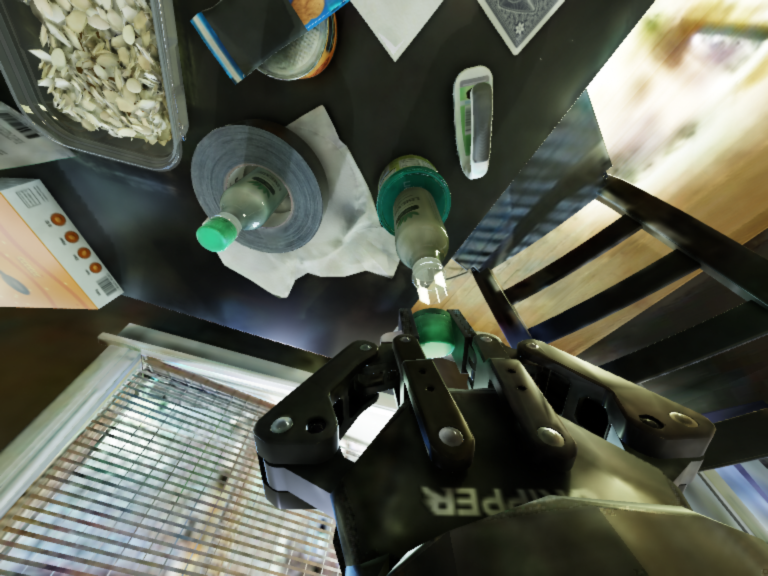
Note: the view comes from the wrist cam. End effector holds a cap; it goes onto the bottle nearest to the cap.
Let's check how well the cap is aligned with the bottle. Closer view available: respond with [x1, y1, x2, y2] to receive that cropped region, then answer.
[360, 260, 490, 390]
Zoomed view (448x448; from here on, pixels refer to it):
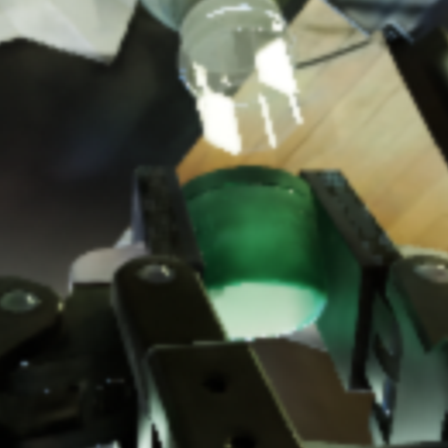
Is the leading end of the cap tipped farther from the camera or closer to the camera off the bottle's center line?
closer
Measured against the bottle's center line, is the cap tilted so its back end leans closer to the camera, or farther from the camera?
farther
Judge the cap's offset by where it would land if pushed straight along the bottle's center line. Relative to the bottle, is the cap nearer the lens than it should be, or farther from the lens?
Nearer
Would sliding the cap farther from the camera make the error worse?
No
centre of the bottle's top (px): [250, 116]
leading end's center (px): [239, 202]
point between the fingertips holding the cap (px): [233, 217]
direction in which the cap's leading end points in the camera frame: [0.00, -0.80, 0.60]
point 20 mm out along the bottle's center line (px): [265, 186]
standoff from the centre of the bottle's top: 0.0252 m
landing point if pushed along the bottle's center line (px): [223, 112]
